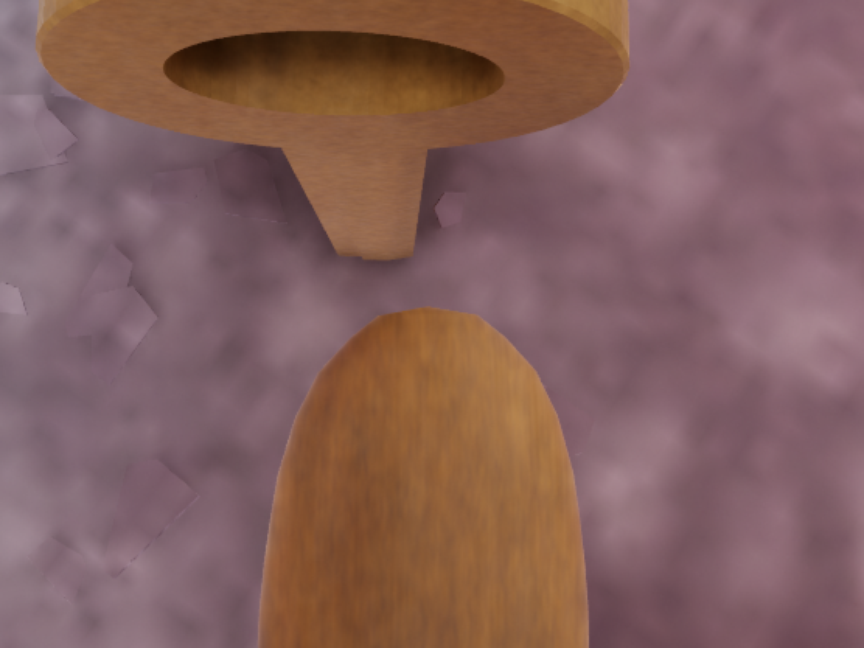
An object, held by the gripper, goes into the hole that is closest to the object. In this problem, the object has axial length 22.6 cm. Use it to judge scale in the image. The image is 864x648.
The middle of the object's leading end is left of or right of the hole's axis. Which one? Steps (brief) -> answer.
Leading end at [429, 306], hole at [334, 76]
Gap along the axis ≈ 20.5 mm
Pushed straight in, it lands at [432, 90]
Its miss has a component of 98.1 px right
Scale that way ≈ 10.74 px/mm
Offset = 98.1 / 10.74 = 9.1 mm
Answer: right
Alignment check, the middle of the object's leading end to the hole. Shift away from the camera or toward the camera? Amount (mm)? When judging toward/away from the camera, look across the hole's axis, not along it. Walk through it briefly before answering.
Leading end at [429, 306], hole at [334, 76]
Gap along the axis ≈ 20.5 mm
Pushed straight in, it lands at [432, 90]
Its miss has a component of 11.5 px away from the camera
Scale that way ≈ 3.2 px/mm
Offset = 11.5 / 3.2 = 3.6 mm
Answer: 3.6 mm toward
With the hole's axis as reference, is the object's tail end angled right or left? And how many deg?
1° right
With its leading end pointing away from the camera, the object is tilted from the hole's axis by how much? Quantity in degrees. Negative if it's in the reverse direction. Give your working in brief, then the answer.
If it were straight, the object would be seen about 80° from end-on
It's seen about 89° from end-on
Its tail end leans 89 - 80 = 9° away from the camera, so its leading end points toward the camera
Answer: -9
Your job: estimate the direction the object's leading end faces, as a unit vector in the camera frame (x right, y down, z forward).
[0.01, -0.99, 0.14]
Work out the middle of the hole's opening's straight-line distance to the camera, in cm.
15.2 cm
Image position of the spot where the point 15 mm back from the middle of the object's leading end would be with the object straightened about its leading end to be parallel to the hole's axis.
[426, 475]
